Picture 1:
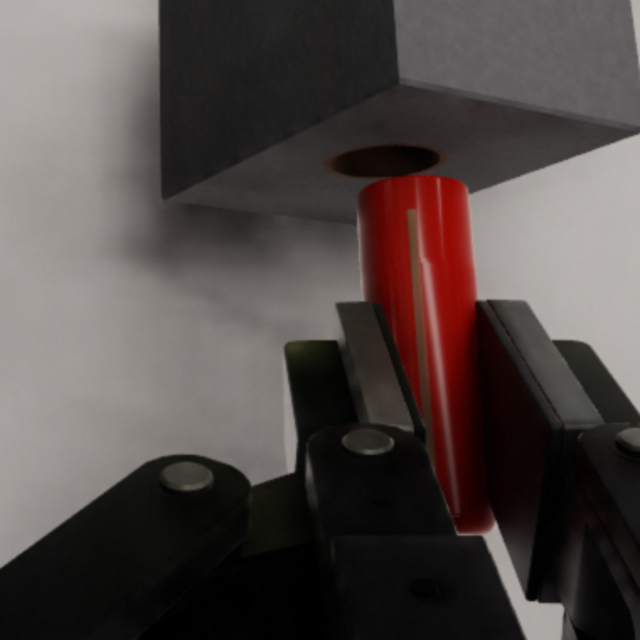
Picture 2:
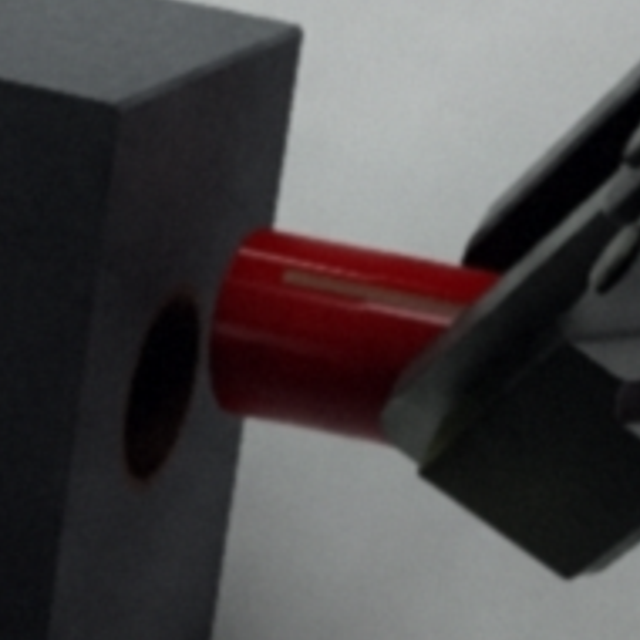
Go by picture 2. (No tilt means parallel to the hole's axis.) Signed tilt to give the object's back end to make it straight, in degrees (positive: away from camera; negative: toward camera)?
+3.2°
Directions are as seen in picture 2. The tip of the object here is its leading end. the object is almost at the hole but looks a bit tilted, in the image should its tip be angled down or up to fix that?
its tip should be angled up.
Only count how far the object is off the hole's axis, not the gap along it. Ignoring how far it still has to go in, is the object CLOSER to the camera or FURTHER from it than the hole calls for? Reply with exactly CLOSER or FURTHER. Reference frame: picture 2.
CLOSER
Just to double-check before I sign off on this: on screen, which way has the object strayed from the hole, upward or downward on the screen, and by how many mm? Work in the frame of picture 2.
Upward, 7.0 mm
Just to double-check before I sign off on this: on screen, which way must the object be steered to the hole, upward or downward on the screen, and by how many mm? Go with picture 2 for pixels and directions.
Downward, 7.0 mm
